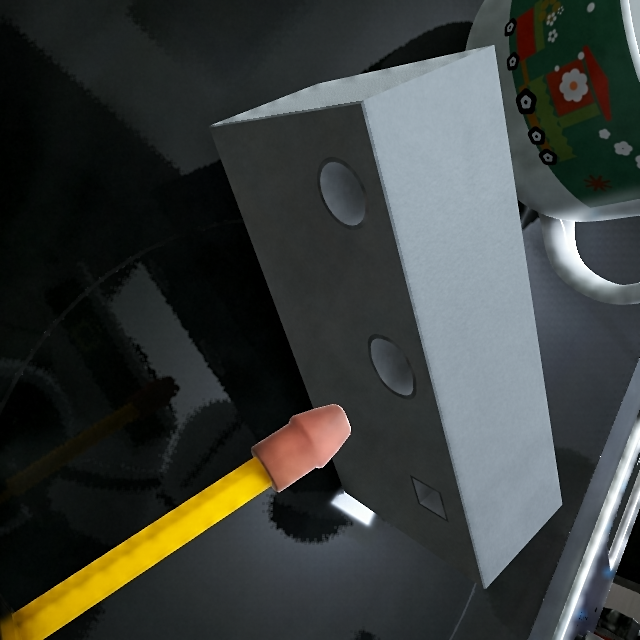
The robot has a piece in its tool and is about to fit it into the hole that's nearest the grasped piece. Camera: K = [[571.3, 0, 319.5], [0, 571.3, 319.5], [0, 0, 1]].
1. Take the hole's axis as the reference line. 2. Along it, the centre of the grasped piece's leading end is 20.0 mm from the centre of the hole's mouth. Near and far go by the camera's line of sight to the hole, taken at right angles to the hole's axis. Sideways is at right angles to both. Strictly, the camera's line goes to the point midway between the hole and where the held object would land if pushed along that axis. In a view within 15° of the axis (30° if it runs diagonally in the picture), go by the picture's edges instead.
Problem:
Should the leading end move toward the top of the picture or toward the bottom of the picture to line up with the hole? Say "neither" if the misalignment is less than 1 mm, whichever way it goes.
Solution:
up
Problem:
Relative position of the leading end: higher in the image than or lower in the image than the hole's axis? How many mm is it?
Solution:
3 mm lower
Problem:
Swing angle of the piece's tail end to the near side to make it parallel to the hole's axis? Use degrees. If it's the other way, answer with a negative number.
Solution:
8
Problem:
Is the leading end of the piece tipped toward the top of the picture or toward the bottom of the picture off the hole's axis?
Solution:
down
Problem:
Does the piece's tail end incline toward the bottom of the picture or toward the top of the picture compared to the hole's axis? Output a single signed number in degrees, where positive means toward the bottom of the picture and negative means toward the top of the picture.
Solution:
-3
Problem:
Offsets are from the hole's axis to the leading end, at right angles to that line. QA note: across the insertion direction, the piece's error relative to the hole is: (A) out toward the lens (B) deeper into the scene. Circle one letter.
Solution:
A
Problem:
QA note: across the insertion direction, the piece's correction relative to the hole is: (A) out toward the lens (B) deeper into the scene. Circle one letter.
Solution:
B
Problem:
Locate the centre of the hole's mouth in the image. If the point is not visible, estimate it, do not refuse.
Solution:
(391, 367)
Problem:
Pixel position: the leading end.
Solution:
(344, 417)
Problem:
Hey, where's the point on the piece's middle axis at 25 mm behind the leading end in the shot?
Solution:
(253, 477)
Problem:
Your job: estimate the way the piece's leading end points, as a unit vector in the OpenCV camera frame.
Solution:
[0.82, -0.48, 0.32]
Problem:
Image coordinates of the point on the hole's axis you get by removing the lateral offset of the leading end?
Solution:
(333, 410)
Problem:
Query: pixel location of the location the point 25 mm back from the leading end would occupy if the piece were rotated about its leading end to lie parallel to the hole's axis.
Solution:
(259, 481)
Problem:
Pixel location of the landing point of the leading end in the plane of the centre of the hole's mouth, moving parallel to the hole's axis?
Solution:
(402, 373)
